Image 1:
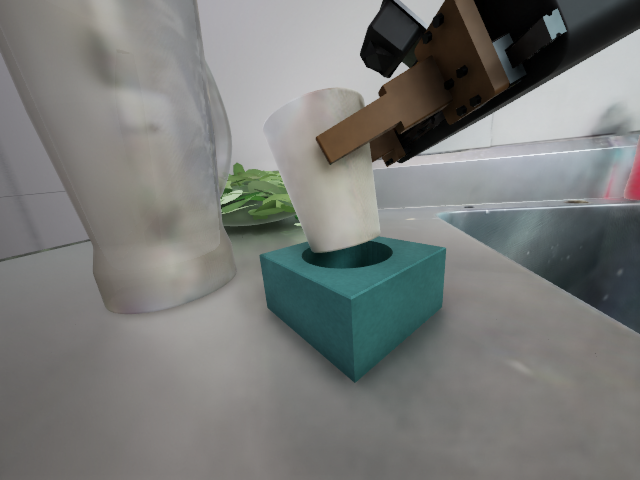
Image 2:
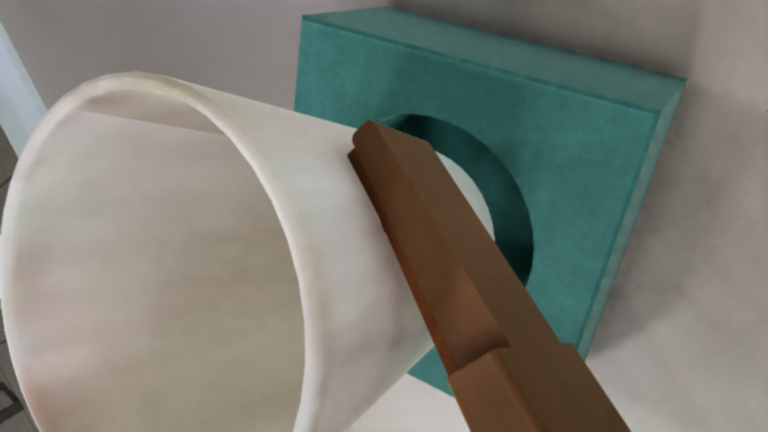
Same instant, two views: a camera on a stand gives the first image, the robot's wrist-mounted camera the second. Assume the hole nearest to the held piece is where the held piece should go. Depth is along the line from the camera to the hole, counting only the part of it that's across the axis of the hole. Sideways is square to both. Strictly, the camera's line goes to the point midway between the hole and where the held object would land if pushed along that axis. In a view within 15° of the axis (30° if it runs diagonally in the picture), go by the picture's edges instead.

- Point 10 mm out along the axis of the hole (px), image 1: [345, 236]
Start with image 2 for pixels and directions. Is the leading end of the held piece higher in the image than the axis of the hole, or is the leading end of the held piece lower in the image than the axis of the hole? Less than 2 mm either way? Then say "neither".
neither
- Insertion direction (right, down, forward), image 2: [0.50, -0.32, 0.80]
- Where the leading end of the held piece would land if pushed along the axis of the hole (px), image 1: [346, 251]
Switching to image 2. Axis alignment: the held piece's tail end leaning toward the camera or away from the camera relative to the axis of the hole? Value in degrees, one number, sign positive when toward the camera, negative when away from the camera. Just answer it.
9
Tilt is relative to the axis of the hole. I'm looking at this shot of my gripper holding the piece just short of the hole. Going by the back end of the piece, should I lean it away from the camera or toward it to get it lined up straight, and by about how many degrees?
Away from the camera, 9°
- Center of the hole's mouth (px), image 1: [346, 251]
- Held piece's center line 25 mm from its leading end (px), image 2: [346, 254]
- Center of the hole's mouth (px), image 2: [418, 231]
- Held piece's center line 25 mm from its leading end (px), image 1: [335, 203]
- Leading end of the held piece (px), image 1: [345, 242]
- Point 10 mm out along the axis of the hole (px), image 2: [398, 246]
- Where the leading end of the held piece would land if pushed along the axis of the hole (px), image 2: [418, 231]
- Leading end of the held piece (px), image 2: [406, 240]
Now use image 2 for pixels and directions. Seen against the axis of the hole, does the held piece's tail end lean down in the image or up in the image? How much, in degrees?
11° up
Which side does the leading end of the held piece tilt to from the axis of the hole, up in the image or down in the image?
Down
